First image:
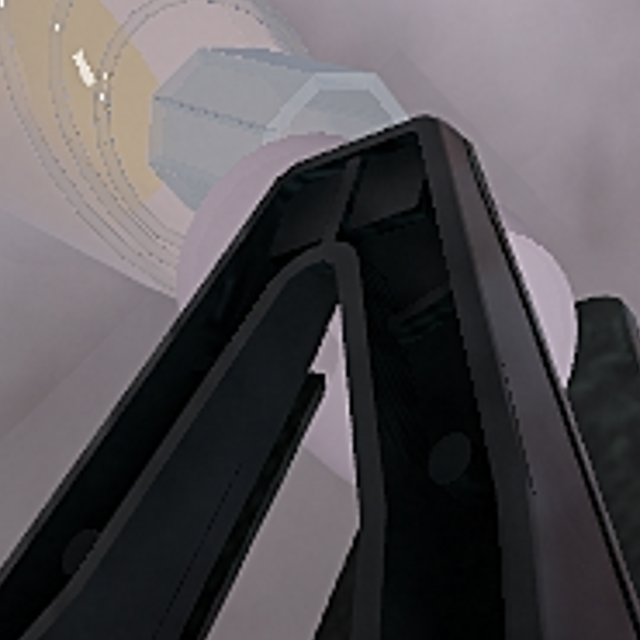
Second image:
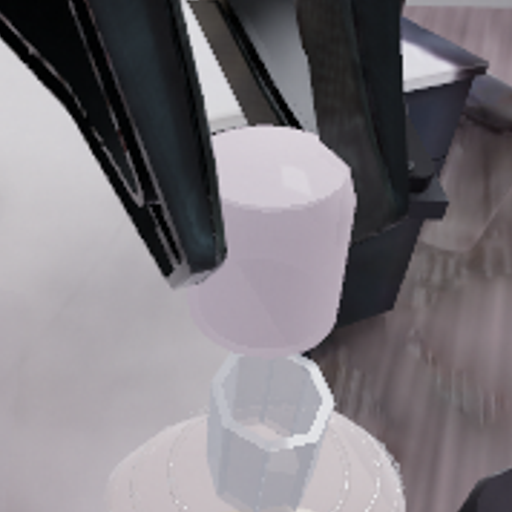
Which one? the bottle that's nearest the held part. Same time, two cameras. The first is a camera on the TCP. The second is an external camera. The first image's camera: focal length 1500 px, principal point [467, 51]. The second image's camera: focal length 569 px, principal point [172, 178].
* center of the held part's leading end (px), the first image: [298, 261]
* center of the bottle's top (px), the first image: [338, 162]
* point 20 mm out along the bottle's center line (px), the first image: [486, 208]
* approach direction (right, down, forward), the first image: [-0.63, -0.11, 0.77]
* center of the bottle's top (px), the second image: [272, 392]
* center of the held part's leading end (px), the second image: [261, 299]
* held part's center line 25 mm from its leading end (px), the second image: [268, 147]
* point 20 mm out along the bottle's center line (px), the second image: [289, 293]
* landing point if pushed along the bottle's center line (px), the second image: [257, 331]
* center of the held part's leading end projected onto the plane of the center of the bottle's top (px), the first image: [252, 242]
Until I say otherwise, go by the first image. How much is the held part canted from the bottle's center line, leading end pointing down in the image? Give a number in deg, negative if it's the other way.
-5
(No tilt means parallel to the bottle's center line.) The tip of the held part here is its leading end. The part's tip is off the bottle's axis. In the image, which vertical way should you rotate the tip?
Down
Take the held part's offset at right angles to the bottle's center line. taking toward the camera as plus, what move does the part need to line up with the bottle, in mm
-5.5 mm
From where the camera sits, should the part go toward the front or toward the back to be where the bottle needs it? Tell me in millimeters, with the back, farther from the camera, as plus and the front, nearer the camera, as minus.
+5.5 mm
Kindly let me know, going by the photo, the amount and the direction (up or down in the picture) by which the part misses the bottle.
Down, 8.7 mm
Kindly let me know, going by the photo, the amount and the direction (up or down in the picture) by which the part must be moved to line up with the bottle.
Up, 8.7 mm
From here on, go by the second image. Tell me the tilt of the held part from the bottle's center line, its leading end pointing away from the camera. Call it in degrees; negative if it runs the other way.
-4
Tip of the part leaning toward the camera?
Yes
